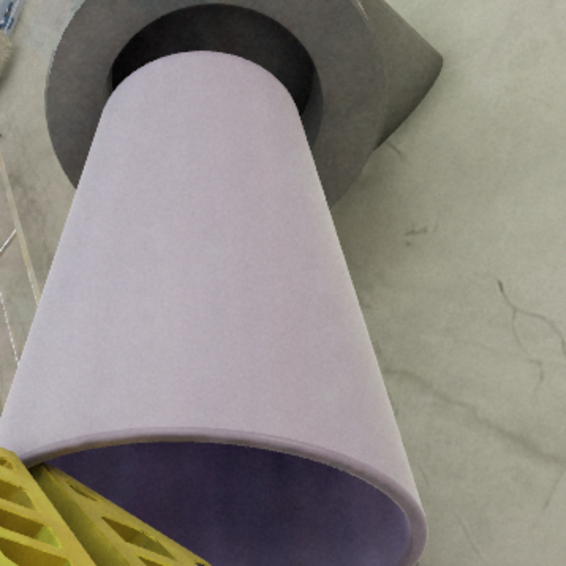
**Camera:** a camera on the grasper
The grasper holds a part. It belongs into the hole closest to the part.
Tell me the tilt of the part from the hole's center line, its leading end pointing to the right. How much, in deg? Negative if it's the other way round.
-1
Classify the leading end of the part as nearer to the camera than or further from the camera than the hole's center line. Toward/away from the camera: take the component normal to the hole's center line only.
further
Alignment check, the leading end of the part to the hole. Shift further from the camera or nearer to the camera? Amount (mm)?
2.9 mm nearer
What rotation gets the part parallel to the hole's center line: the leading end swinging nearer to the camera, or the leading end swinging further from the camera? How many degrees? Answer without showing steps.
13 degrees further
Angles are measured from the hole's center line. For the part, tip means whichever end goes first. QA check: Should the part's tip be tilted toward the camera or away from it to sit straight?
The tip should be tilted 13° away from the camera.
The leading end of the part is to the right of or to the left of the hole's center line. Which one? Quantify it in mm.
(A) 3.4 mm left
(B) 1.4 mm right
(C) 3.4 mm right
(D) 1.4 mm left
A
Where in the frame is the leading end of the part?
[198, 136]
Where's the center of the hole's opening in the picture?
[210, 115]
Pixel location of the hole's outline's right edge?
[322, 116]
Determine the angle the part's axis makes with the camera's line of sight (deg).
38
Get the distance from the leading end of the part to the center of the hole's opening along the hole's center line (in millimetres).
8.8
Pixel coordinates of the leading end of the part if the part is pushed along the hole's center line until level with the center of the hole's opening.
[198, 123]
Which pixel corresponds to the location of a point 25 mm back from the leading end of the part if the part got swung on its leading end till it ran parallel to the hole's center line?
[196, 175]
